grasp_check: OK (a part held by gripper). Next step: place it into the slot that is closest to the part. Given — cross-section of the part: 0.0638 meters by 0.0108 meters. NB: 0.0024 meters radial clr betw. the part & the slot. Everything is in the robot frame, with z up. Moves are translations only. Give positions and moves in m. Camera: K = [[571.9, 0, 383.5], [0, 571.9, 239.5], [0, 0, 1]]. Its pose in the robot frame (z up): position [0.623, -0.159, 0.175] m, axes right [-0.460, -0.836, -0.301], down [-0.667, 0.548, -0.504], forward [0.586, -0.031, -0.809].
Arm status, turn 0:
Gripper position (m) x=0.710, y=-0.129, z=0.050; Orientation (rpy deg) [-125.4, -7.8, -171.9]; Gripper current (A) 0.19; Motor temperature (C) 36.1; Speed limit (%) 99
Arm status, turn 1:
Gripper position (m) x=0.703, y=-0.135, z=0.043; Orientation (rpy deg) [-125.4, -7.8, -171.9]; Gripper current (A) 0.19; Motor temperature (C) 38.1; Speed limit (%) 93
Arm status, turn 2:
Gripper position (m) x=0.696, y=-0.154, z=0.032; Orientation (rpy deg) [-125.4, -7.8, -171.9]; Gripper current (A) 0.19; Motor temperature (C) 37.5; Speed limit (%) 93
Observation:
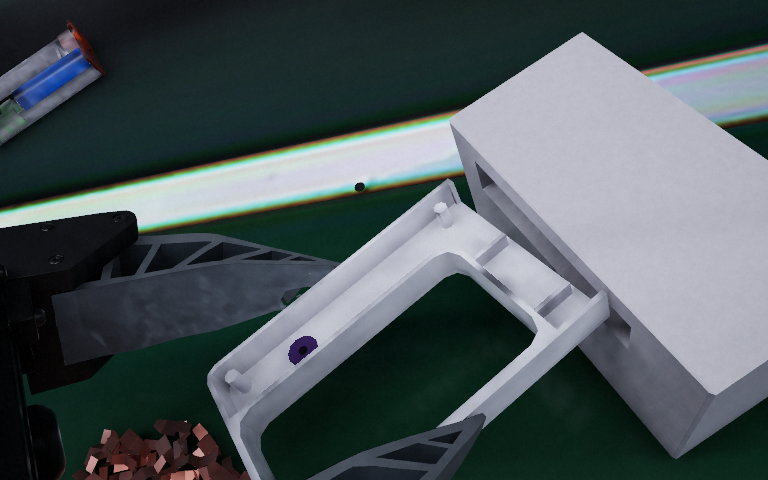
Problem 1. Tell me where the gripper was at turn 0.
x=0.710, y=-0.129, z=0.050
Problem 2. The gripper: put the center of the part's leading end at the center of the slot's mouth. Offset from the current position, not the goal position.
x=-0.004, y=-0.005, z=-0.004
